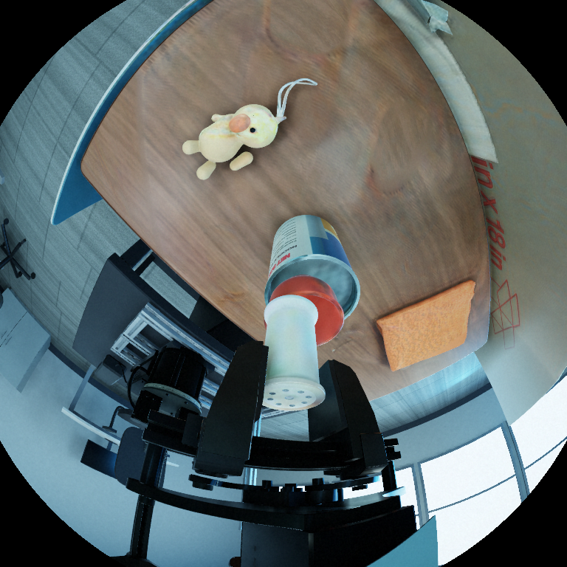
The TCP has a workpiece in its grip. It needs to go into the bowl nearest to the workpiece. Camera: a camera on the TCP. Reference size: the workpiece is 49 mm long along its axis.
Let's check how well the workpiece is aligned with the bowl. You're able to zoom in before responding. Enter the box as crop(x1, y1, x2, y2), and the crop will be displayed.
crop(220, 230, 410, 420)
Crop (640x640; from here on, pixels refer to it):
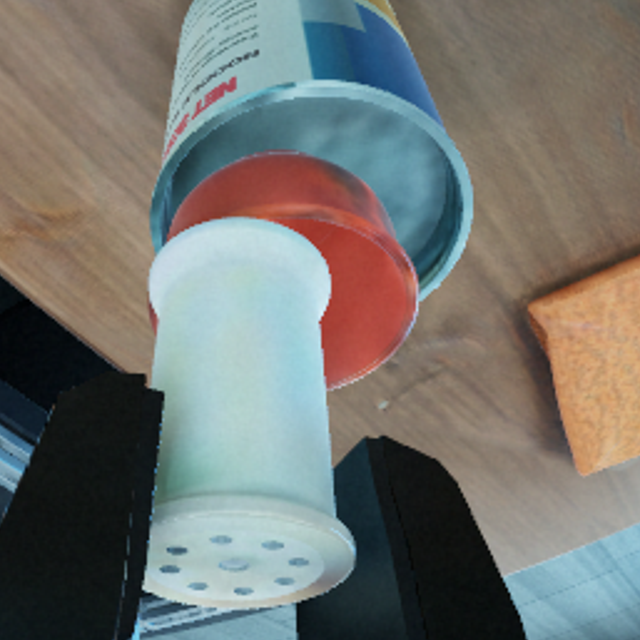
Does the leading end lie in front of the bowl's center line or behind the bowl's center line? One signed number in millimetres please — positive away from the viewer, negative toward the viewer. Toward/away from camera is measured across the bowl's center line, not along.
-9.3
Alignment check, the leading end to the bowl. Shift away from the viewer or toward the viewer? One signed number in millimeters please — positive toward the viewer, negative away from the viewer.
-9.3
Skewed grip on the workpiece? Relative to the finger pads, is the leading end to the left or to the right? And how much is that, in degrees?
1° right
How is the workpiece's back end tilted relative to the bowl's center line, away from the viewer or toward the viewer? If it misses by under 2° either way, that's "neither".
neither
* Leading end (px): [239, 286]
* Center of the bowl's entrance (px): [284, 316]
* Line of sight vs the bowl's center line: 46°
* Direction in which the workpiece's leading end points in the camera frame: [0.04, -0.60, 0.80]
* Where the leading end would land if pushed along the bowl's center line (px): [239, 278]
